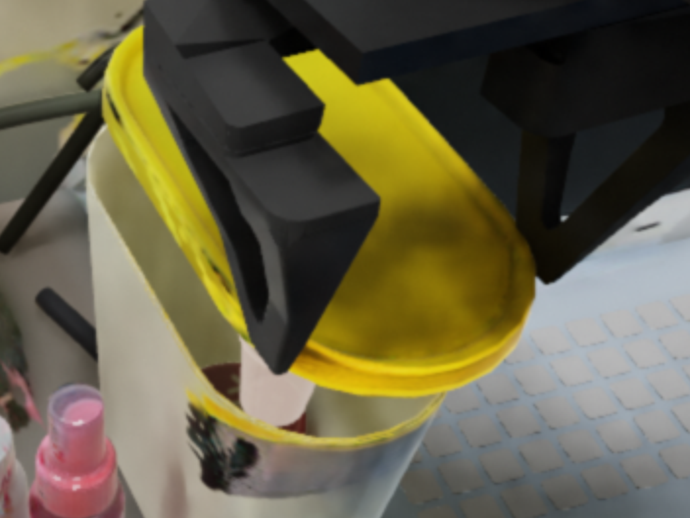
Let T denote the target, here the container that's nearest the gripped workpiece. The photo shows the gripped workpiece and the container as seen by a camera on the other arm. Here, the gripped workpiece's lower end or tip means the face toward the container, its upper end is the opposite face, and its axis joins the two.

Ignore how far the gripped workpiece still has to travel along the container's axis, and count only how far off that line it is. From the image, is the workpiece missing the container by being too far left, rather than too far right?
No
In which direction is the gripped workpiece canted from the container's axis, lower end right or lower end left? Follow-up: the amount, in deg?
1° left
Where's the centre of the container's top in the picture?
x=258, y=243
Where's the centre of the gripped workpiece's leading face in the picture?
x=297, y=185
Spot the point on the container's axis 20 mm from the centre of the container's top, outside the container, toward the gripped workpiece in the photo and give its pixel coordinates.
x=267, y=195
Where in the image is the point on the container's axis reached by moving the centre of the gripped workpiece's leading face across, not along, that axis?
x=269, y=183
